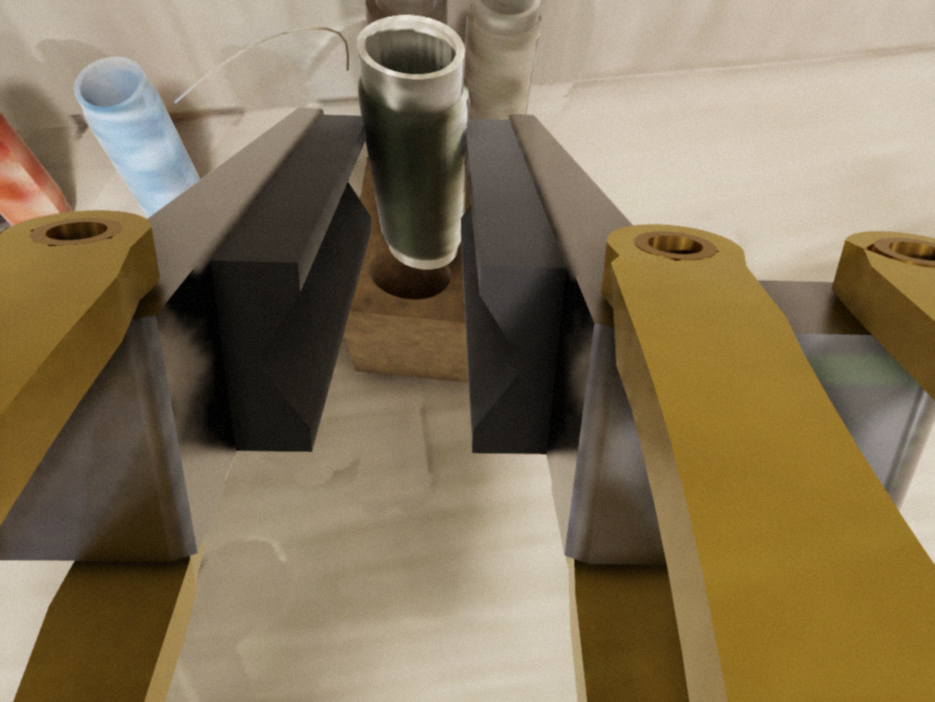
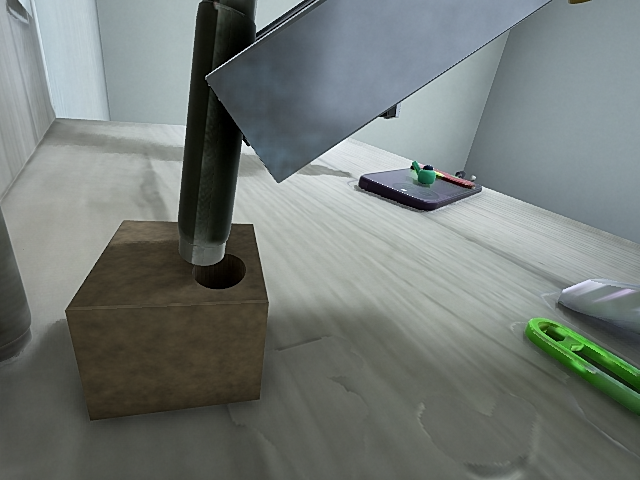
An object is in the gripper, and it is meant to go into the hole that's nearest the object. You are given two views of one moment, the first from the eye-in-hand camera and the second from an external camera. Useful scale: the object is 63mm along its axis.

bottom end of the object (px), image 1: (423, 245)
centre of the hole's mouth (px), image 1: (410, 271)
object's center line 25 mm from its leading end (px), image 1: (419, 186)
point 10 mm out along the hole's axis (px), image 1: (408, 248)
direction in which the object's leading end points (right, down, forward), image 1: [-0.03, 0.30, 0.95]
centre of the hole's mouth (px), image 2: (219, 269)
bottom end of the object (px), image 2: (202, 251)
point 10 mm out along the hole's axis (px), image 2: (220, 236)
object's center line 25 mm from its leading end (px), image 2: (213, 158)
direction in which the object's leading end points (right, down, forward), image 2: [-0.24, 0.89, 0.39]
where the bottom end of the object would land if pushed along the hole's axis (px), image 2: (202, 265)
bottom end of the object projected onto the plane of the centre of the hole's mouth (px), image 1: (423, 255)

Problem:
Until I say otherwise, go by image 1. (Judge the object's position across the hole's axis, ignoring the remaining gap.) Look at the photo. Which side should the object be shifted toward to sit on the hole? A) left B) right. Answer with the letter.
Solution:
A

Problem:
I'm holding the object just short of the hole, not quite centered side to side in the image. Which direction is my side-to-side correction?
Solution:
Leftward.

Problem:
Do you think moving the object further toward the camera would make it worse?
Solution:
No

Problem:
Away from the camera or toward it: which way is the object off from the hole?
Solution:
away

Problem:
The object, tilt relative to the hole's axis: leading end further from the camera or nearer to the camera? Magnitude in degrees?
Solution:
6° further

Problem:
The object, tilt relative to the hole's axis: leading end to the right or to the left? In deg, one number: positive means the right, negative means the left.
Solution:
1
